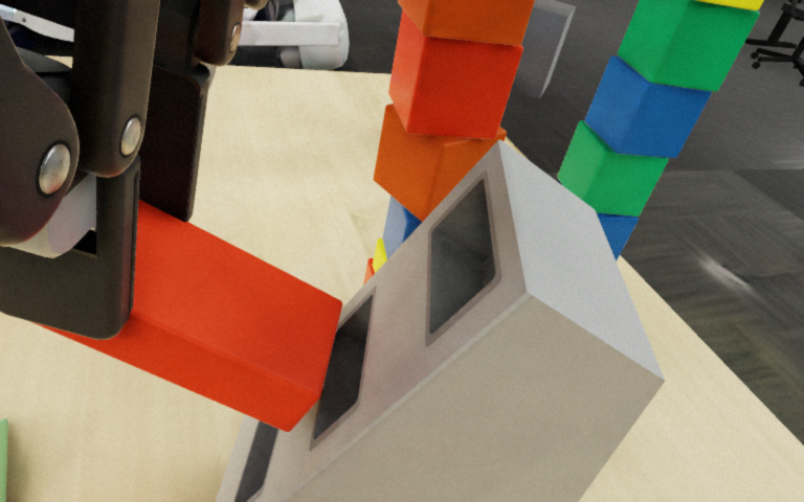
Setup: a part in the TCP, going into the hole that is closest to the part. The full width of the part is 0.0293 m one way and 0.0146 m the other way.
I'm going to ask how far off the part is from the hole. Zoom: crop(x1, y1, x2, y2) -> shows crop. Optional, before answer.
crop(100, 122, 480, 502)
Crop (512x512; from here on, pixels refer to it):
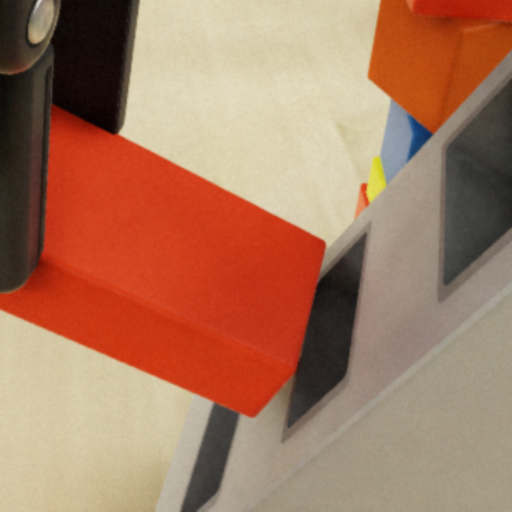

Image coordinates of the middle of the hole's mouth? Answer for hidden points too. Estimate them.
(329, 323)

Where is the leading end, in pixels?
(294, 325)

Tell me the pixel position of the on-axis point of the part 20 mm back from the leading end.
(182, 272)

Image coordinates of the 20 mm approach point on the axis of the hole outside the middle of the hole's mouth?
(221, 267)

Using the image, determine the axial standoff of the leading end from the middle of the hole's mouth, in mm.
4.3

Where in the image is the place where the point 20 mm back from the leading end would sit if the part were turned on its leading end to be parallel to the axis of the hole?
(185, 270)

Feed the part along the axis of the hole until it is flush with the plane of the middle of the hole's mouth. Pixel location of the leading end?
(316, 336)

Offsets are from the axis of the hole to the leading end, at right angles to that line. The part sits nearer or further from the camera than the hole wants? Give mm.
Further, 3.0 mm.

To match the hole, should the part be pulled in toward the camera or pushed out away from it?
Pulled in

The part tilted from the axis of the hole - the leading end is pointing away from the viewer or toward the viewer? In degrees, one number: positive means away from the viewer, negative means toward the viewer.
-4

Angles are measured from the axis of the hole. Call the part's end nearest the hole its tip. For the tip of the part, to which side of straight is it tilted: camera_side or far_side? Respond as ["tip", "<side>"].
["tip", "camera_side"]

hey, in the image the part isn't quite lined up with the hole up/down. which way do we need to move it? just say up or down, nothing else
up

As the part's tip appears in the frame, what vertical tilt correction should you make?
Tip tilted down

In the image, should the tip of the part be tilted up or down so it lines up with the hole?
down

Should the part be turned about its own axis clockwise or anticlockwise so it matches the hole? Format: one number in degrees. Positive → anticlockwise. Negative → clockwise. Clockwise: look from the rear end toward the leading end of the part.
0

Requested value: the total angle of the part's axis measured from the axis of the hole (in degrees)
4
